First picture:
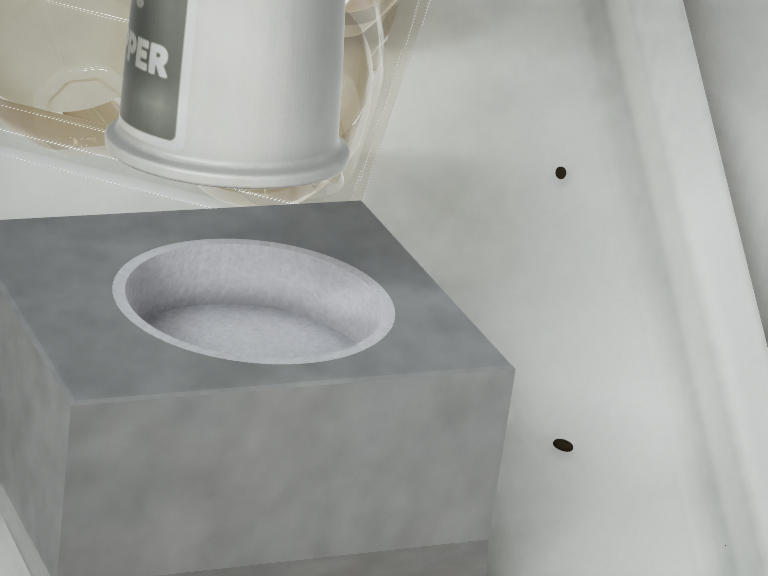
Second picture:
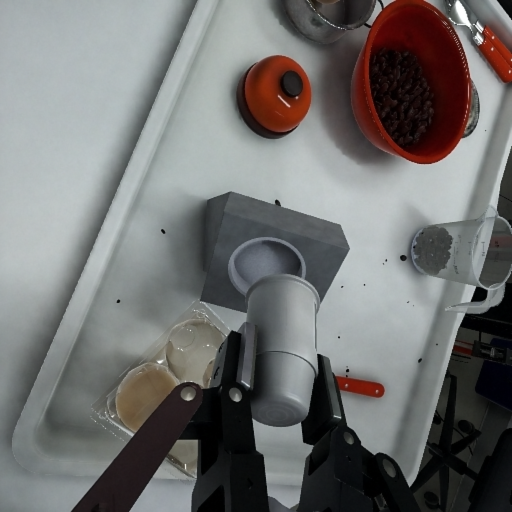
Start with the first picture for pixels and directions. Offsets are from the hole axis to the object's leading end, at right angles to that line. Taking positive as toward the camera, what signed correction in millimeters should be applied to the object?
-6.9 mm
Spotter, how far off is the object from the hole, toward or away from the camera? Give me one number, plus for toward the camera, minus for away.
+6.9 mm
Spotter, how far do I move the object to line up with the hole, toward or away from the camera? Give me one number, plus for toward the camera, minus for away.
-6.9 mm
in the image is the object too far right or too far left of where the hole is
too far left
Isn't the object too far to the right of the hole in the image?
No
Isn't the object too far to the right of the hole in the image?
No
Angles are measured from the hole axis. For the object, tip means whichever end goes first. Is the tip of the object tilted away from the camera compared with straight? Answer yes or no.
no
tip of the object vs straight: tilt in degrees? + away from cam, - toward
-6°
